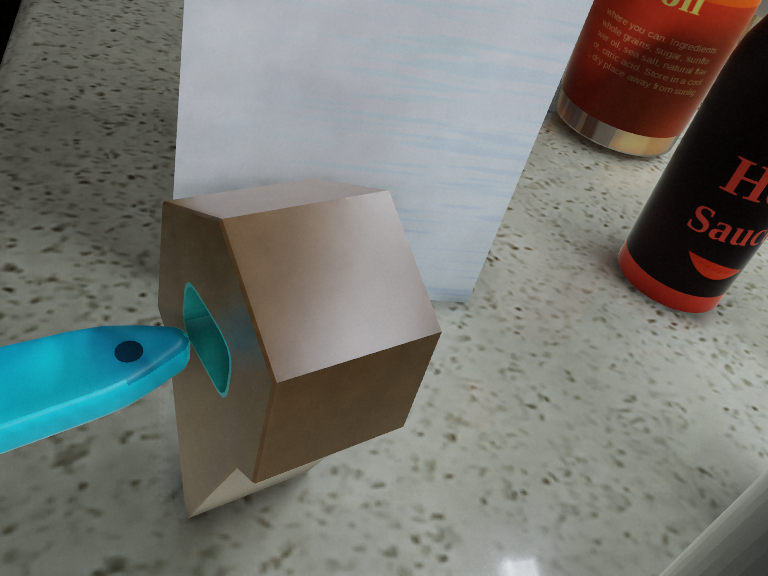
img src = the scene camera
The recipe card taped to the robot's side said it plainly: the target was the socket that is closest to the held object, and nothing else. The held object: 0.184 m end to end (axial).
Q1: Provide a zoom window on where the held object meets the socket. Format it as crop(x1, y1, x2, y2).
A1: crop(0, 160, 320, 480)
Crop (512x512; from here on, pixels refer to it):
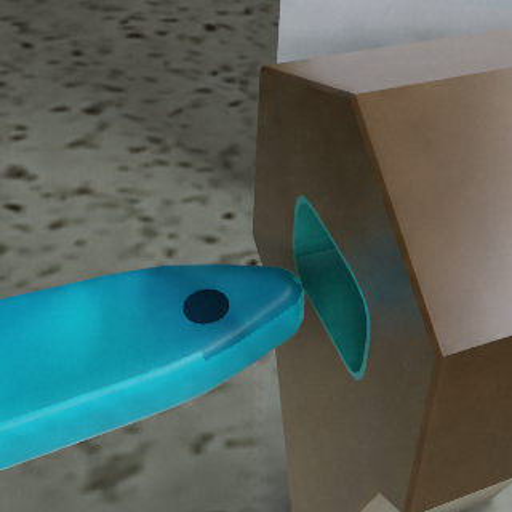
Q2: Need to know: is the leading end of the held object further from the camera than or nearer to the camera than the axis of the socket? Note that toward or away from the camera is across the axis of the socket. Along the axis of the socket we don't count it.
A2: further
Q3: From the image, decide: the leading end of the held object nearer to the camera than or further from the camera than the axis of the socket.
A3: further
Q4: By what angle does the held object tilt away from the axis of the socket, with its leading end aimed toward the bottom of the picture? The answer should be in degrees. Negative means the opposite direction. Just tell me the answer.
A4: -1
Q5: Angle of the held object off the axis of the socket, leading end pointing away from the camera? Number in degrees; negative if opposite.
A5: -2
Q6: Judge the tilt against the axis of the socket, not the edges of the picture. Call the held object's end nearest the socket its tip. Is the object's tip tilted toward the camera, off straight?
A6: Yes.
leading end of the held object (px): [302, 295]
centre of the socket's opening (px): [329, 285]
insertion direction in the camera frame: [0.82, -0.21, 0.53]
